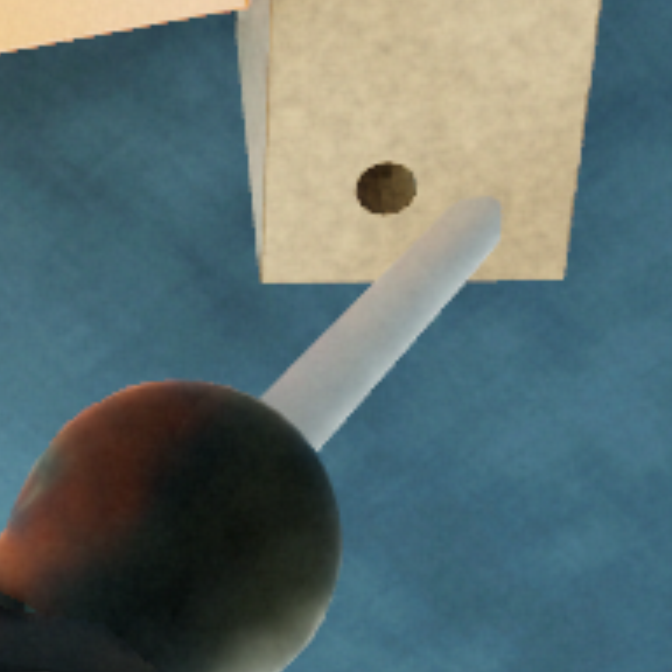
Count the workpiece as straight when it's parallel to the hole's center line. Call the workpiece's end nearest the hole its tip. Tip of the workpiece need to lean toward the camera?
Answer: Yes

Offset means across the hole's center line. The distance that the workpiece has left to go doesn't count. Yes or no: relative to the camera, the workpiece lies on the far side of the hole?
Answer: No

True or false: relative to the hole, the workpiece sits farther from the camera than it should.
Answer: False

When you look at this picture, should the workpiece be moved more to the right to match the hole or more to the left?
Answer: left

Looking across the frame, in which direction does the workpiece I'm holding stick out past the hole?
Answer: To the right.

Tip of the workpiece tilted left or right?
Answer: Right

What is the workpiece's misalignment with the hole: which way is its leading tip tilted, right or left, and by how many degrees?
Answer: Right, 17 degrees

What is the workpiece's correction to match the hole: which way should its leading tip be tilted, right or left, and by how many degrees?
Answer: Left, 17 degrees
